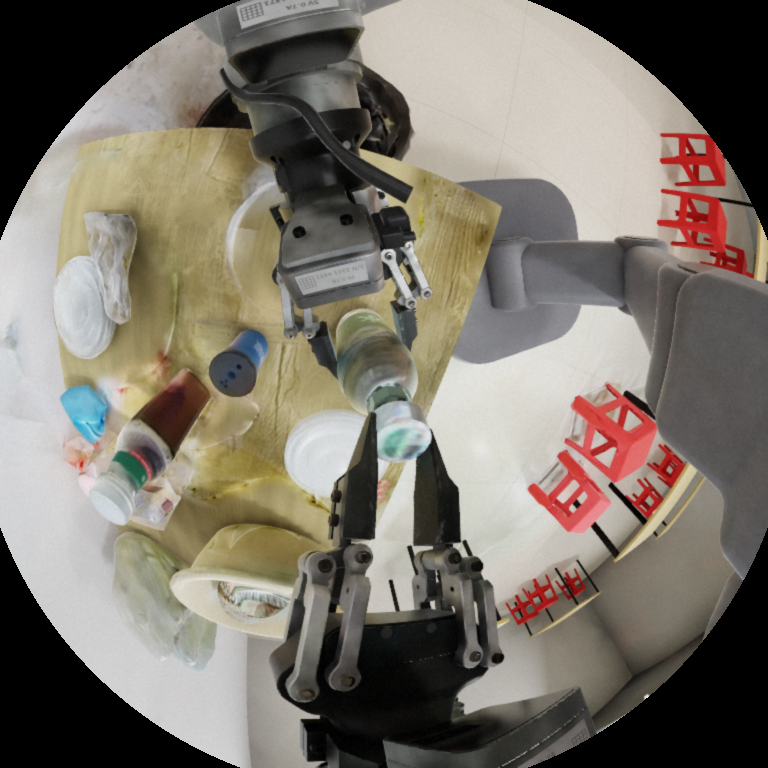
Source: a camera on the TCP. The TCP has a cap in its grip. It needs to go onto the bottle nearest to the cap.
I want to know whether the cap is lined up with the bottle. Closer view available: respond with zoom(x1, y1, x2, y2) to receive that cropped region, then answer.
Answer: zoom(350, 360, 450, 460)
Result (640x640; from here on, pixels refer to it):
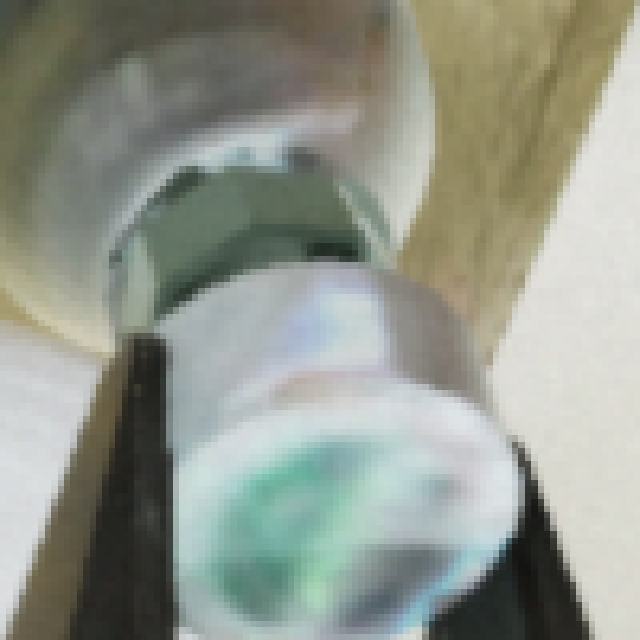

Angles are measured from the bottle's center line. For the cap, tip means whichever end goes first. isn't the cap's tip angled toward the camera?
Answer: yes

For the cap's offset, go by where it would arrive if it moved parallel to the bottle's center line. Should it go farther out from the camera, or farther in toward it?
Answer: Farther out from the camera, 3 mm.

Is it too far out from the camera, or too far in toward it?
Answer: Too far in toward the camera, 3 mm.

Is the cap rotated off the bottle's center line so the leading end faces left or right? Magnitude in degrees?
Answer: Right, 6.9°

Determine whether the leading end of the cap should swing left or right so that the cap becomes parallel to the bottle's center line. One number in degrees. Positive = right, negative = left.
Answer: -6.9
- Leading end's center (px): (299, 403)
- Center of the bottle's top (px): (279, 347)
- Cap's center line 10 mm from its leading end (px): (318, 495)
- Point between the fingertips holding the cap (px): (312, 395)
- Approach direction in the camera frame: [-0.18, -0.43, 0.88]
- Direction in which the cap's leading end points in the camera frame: [-0.11, -0.59, 0.80]
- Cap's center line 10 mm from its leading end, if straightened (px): (328, 476)
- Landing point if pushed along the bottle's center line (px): (266, 319)
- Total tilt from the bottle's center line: 11.1°
